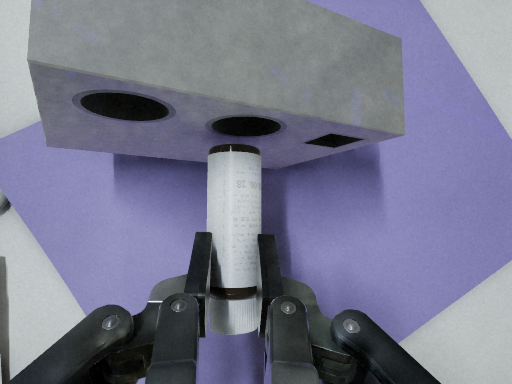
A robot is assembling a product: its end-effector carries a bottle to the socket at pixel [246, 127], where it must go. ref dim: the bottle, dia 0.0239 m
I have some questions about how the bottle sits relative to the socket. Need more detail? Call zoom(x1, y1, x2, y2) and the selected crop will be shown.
zoom(110, 20, 410, 320)
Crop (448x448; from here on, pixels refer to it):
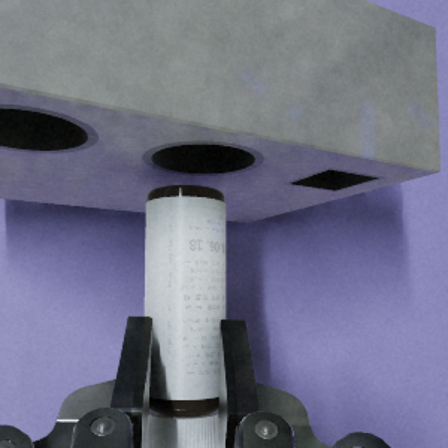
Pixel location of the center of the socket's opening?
(203, 160)
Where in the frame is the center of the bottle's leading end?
(186, 192)
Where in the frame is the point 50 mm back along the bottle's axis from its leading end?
(184, 360)
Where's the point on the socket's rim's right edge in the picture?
(254, 161)
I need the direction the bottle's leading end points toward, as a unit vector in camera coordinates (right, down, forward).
[0.00, -0.99, 0.10]
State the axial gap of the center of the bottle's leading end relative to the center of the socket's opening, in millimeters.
5.5 mm
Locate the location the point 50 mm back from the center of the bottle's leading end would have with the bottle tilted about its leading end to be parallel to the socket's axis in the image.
(184, 360)
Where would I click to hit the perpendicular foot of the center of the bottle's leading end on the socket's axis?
(203, 180)
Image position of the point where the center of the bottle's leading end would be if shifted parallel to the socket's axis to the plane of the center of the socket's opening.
(186, 174)
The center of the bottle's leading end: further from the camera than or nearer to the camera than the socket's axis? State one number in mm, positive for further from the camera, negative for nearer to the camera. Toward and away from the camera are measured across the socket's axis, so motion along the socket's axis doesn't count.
15.6
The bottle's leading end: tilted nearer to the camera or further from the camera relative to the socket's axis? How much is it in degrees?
0°
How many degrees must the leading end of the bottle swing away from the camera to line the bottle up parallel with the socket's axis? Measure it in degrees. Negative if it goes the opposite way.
0
